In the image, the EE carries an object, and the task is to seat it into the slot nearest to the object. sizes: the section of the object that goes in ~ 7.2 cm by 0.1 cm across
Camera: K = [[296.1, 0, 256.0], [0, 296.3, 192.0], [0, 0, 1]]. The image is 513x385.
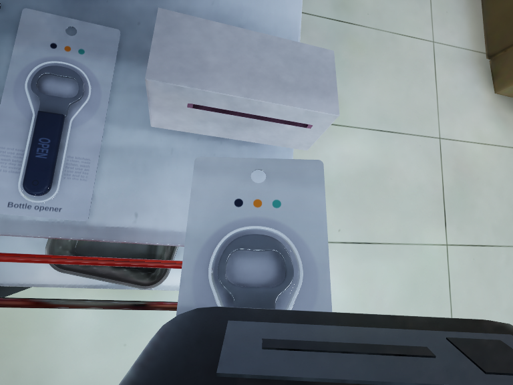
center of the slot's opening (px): (252, 116)
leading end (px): (259, 158)
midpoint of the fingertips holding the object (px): (253, 338)
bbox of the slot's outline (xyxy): [192, 104, 308, 127]
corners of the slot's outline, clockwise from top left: (192, 104), (308, 124), (306, 127), (192, 108)
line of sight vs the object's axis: 62°
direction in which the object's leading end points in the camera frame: [0.03, -0.93, 0.37]
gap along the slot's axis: 34.7 mm
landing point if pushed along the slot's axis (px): (260, 106)
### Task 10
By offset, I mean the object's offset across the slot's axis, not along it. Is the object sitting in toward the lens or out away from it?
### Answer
in
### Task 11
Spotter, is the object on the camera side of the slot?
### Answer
Yes
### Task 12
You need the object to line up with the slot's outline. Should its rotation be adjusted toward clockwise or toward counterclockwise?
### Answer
It should be adjusted toward clockwise.
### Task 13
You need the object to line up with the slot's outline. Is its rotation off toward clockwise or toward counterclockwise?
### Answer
It's off toward counterclockwise.
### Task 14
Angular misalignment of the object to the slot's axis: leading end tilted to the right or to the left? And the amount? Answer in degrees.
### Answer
0°
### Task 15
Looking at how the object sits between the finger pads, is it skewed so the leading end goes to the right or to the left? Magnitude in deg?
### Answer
0°
